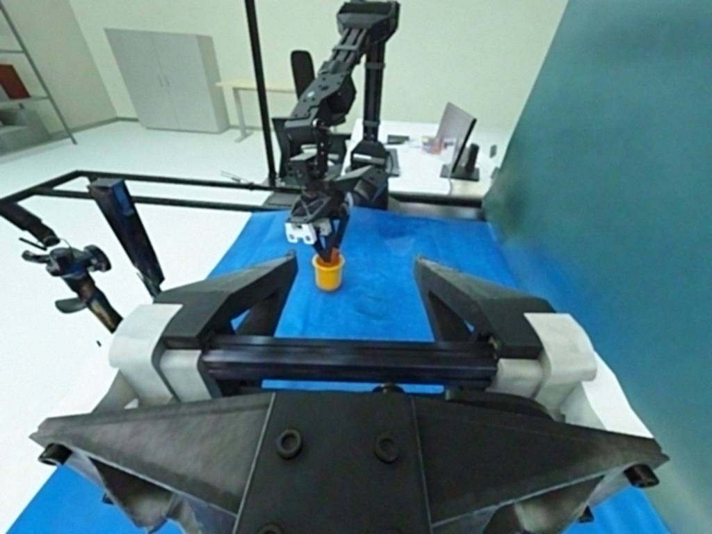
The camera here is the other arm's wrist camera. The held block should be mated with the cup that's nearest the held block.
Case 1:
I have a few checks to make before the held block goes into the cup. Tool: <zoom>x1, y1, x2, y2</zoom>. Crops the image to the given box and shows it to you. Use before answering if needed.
<zoom>270, 220, 370, 320</zoom>
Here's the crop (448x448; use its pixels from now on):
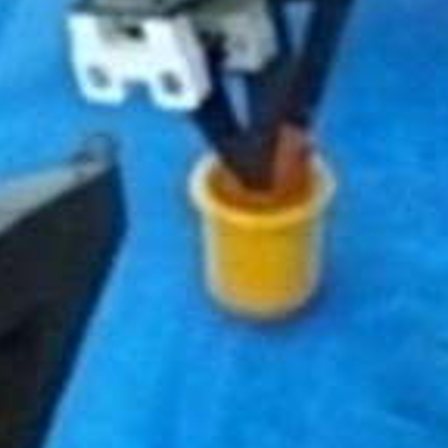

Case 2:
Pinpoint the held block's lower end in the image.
(269, 187)

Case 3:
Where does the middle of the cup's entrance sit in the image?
(263, 180)

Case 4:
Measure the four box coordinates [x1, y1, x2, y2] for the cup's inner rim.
[205, 147, 320, 216]

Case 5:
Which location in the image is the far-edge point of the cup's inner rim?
(262, 147)

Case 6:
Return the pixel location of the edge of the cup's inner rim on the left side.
(204, 180)

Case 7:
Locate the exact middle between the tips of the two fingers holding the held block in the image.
(274, 166)

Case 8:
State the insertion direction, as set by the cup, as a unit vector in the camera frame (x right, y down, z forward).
[-0.05, 0.79, 0.61]

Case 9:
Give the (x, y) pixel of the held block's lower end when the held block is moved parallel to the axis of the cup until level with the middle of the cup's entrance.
(269, 189)

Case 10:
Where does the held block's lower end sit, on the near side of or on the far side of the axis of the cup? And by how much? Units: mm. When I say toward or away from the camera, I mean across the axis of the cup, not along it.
Can't tell exactly from this view: probably between 13.0 mm to the near side and 3.0 mm to the near side. I'd look again from closer, or from another side.
